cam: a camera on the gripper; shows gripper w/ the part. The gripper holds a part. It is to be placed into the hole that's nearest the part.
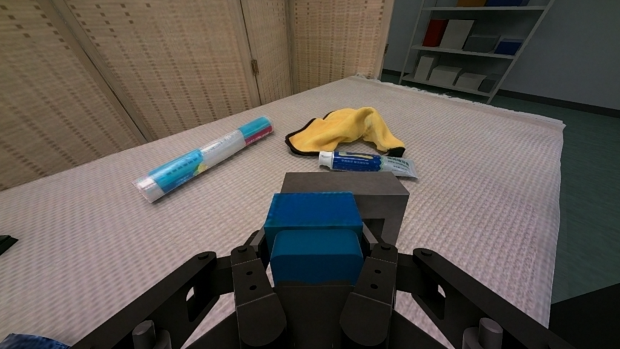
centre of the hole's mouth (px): (346, 244)
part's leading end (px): (313, 222)
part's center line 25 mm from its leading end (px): (314, 245)
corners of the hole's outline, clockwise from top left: (312, 218), (385, 218), (374, 267), (313, 267)
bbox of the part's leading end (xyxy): [274, 191, 351, 248]
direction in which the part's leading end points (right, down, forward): [0.01, -0.47, 0.88]
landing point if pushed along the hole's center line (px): (313, 219)
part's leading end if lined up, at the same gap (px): (346, 248)
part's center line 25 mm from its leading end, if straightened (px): (314, 245)
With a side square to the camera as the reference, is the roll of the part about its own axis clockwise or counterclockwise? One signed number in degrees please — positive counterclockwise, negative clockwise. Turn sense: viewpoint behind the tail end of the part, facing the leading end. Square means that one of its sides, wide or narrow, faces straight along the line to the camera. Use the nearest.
1
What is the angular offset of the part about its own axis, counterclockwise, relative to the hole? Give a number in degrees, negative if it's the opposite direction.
1
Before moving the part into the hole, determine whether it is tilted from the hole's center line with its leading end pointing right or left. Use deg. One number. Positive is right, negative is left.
0
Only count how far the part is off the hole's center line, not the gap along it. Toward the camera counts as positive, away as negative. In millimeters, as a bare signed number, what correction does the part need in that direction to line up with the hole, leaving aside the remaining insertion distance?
-36.0
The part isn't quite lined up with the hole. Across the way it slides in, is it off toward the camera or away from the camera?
toward
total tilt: 1°
